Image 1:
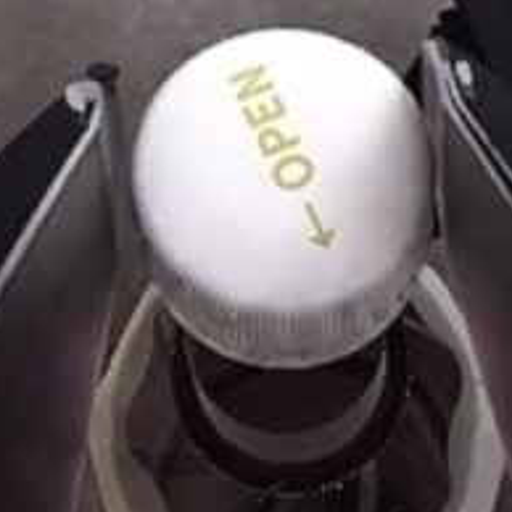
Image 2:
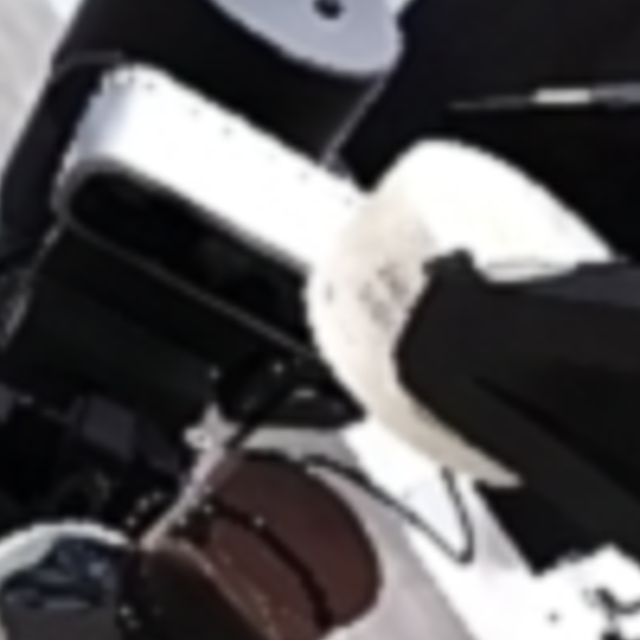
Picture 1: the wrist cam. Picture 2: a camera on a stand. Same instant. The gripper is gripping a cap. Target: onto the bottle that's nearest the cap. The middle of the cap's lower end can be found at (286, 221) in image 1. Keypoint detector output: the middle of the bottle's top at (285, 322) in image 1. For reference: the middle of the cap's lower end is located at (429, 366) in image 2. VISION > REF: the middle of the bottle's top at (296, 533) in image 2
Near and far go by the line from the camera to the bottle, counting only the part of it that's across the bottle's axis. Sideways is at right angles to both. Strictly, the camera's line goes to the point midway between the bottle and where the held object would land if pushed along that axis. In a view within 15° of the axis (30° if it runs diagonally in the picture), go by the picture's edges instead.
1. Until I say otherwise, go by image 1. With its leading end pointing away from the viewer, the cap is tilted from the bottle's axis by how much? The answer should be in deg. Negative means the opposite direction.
0

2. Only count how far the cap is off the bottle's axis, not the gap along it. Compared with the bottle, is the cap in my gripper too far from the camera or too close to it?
It's too far from the camera.

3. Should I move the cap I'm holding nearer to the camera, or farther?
I should move it nearer.

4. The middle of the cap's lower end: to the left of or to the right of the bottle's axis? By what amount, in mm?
right, 1.6 mm

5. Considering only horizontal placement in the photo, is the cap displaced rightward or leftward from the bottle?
It's displaced rightward.
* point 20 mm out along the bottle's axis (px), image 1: (275, 258)
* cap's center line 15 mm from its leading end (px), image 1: (281, 156)
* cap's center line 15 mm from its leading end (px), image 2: (536, 253)
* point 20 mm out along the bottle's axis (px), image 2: (410, 418)
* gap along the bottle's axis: 25.0 mm
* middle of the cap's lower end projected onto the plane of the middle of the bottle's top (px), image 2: (284, 515)
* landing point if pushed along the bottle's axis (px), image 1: (296, 304)

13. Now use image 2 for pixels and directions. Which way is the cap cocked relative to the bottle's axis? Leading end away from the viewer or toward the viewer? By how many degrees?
toward, 1°
